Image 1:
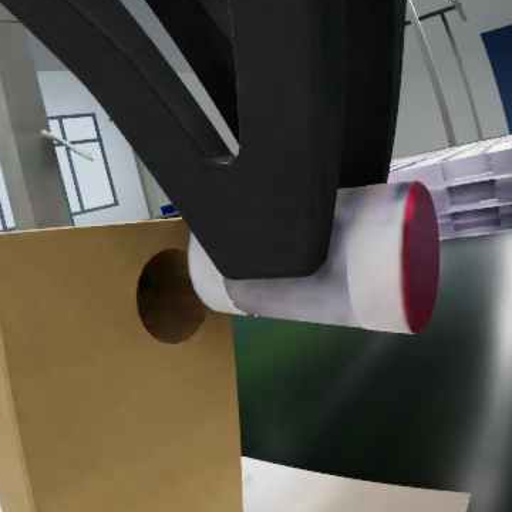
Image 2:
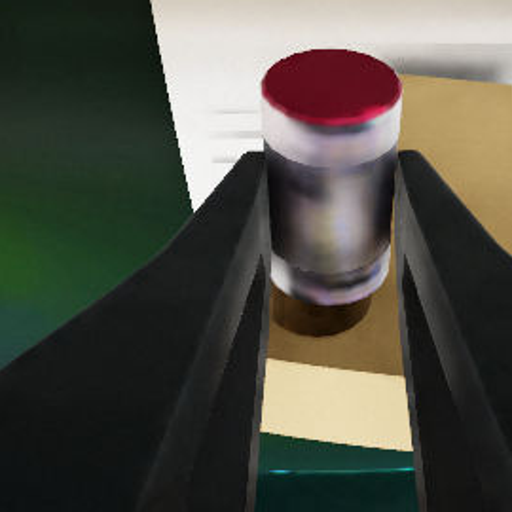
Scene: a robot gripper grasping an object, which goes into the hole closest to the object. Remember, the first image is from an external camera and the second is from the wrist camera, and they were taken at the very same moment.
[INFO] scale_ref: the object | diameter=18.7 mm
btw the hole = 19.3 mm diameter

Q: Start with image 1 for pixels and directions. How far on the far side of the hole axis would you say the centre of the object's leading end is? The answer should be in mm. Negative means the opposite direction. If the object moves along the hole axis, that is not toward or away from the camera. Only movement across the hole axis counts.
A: -3.3

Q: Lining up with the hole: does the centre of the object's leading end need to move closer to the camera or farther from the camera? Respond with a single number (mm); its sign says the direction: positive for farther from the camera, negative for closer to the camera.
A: 3.3

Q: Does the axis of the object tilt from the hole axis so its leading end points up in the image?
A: yes

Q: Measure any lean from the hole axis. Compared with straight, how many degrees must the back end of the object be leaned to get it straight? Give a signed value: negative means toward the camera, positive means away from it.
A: -2°
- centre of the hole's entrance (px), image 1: [175, 296]
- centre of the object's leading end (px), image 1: [225, 255]
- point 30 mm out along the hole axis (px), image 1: [301, 295]
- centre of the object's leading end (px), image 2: [327, 263]
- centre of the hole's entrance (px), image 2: [316, 293]
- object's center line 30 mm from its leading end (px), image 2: [331, 105]
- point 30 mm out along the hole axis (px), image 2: [321, 172]
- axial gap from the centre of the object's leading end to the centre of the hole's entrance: 17.2 mm
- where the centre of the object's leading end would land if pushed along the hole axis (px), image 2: [324, 327]
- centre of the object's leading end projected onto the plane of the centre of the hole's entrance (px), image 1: [161, 262]
